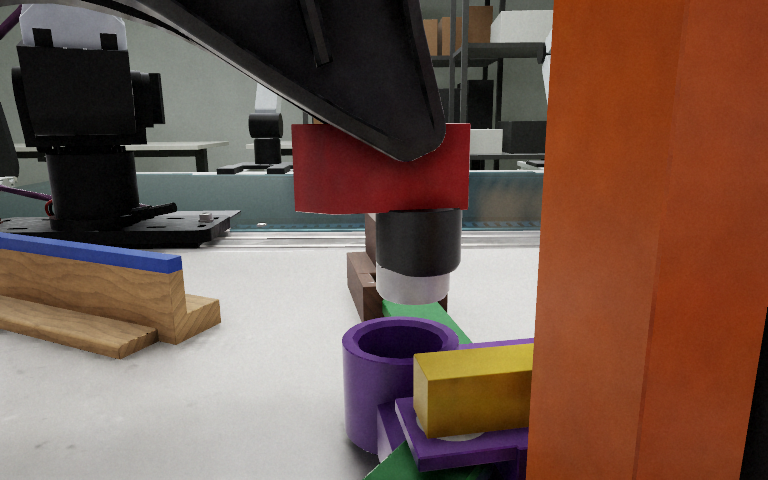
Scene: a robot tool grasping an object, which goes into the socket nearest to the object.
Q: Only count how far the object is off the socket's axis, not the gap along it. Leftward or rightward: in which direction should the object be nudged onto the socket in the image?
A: Leftward
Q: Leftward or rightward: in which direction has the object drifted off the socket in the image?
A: Rightward
